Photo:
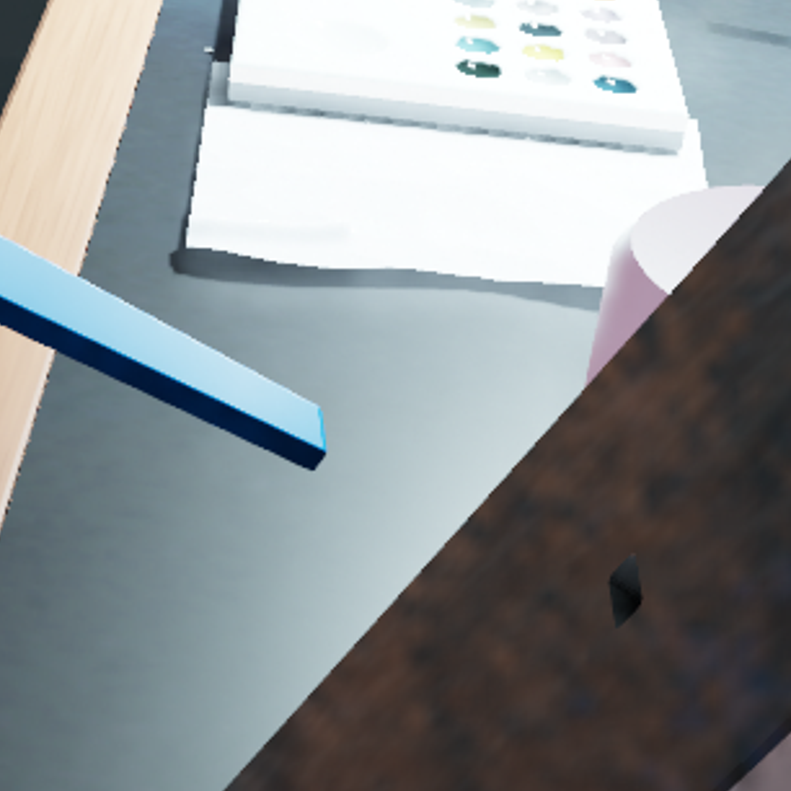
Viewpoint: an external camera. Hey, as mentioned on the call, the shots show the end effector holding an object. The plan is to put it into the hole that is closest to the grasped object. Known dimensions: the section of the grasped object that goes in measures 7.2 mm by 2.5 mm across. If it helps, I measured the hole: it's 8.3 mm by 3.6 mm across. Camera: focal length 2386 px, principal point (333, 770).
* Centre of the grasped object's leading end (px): (323, 442)
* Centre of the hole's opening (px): (625, 590)
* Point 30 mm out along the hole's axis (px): (346, 408)
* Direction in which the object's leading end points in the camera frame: [0.86, 0.39, 0.32]
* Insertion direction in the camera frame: [0.81, 0.47, 0.36]
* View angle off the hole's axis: 65 degrees
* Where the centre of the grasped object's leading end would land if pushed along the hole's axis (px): (597, 619)
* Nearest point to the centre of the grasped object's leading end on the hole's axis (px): (349, 410)
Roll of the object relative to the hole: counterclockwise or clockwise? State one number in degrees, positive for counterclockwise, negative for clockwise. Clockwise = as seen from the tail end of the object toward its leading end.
-9
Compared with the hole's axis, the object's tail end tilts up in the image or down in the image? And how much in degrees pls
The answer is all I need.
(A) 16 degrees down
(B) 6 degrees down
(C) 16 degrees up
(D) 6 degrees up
B
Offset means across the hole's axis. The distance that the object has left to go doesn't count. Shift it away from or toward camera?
Toward
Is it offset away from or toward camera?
Away
